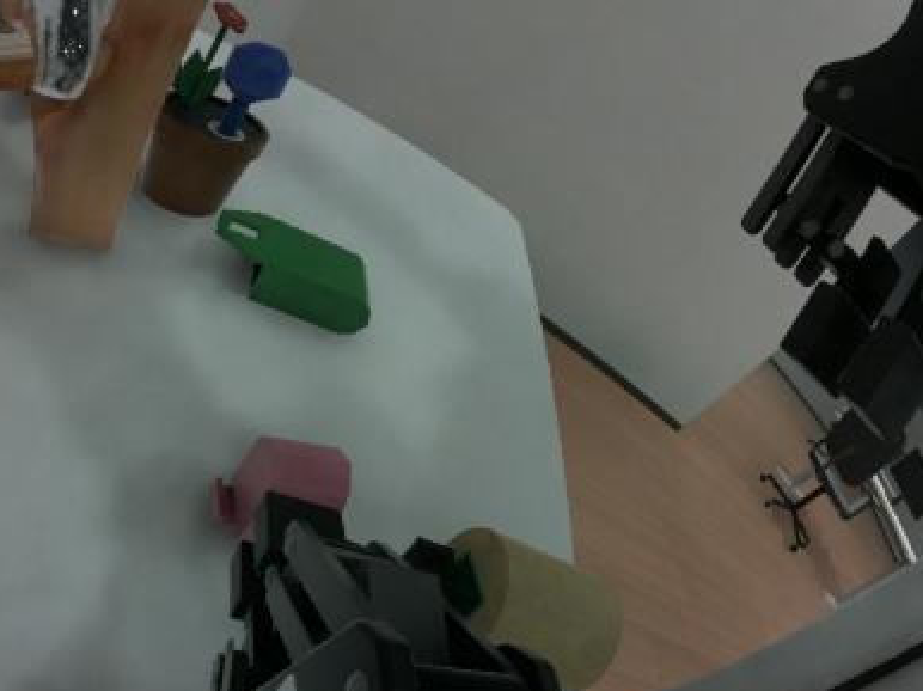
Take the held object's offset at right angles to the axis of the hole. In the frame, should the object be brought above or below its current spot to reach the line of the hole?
Below
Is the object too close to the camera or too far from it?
Too far
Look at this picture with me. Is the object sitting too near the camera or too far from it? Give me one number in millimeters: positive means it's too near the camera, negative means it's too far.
-4.6 mm
